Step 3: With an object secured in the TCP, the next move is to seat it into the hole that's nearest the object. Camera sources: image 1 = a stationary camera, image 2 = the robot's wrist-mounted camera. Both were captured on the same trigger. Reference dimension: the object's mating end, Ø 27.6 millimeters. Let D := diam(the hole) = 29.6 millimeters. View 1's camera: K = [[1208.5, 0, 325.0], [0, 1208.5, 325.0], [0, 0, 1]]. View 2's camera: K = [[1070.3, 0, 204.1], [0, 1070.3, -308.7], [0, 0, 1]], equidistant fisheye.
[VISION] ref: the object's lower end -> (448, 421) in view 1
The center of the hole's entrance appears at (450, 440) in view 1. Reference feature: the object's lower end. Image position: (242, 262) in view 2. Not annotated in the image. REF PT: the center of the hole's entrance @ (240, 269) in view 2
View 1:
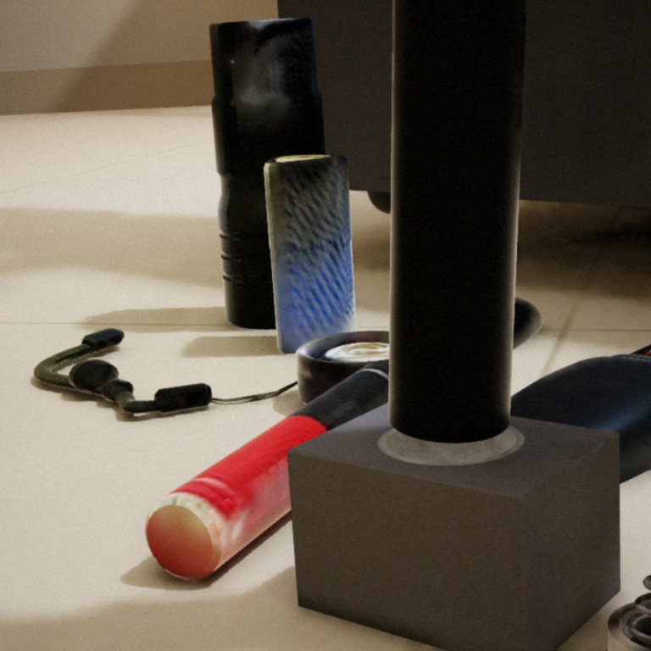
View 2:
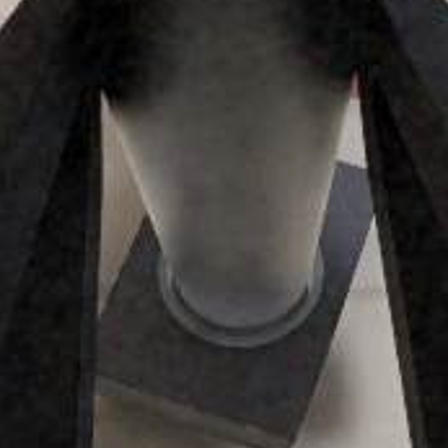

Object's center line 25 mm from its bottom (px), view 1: (451, 316)
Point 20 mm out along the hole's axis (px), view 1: (447, 356)
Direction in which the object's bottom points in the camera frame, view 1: [0.00, 0.96, 0.28]
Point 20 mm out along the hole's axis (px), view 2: (242, 241)
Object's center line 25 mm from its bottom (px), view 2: (239, 234)
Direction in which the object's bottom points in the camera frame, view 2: [0.05, 0.67, 0.74]
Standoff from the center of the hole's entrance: 4.4 mm
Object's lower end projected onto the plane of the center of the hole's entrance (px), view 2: (241, 267)
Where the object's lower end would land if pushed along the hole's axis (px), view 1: (449, 439)
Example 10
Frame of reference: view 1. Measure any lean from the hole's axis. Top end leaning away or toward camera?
toward
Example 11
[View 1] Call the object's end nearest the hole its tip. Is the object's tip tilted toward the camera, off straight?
No.
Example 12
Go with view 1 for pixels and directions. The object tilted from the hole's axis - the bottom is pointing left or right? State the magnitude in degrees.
Left, 4 deg
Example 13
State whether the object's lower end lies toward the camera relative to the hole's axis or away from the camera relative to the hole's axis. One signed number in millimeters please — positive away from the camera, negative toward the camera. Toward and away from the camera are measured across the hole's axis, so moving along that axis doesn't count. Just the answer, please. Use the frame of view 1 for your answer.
0.3
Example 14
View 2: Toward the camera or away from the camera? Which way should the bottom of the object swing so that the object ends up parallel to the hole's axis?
Toward
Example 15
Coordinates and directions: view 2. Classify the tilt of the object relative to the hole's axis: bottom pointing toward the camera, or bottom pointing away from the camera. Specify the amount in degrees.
Away, 4 deg
